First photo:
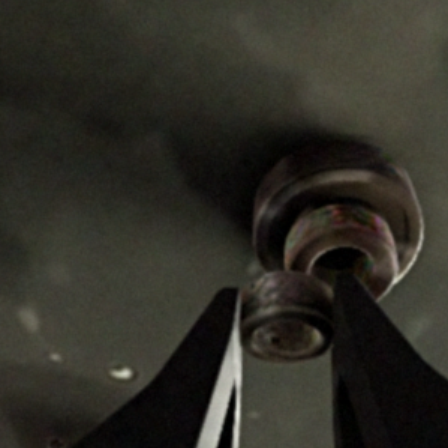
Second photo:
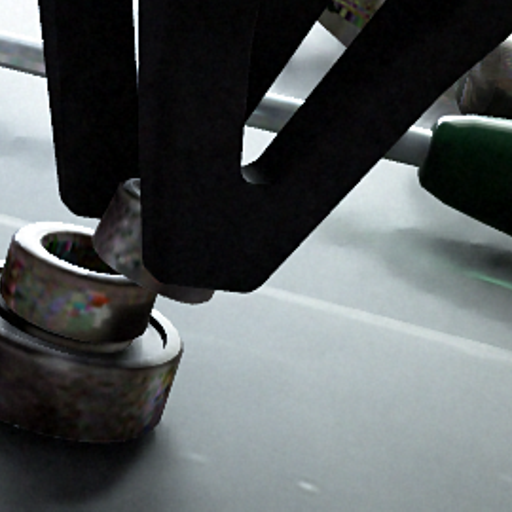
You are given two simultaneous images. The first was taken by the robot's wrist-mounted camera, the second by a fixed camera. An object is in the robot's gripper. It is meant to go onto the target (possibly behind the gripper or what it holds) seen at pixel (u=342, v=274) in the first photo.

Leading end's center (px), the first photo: [286, 297]
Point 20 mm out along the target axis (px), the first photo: [353, 360]
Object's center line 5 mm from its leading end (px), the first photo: [286, 321]
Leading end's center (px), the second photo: [148, 273]
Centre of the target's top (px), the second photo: [88, 252]
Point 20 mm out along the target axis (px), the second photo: [133, 101]
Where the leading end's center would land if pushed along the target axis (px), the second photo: [144, 288]
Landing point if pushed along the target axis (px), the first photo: [286, 290]
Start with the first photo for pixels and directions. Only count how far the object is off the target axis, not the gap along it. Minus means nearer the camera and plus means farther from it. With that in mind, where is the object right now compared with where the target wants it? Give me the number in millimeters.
+2.3 mm
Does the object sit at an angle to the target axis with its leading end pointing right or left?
Right
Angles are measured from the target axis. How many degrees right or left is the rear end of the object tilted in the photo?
1.9° left.
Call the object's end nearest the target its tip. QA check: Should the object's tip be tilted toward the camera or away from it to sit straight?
The tip should be tilted 11.4° away from the camera.
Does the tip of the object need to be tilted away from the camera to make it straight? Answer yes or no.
yes
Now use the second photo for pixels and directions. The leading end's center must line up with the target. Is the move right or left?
Left
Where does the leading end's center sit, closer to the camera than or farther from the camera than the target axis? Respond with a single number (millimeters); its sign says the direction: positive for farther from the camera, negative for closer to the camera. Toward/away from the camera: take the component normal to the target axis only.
-6.3
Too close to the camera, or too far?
Too close.
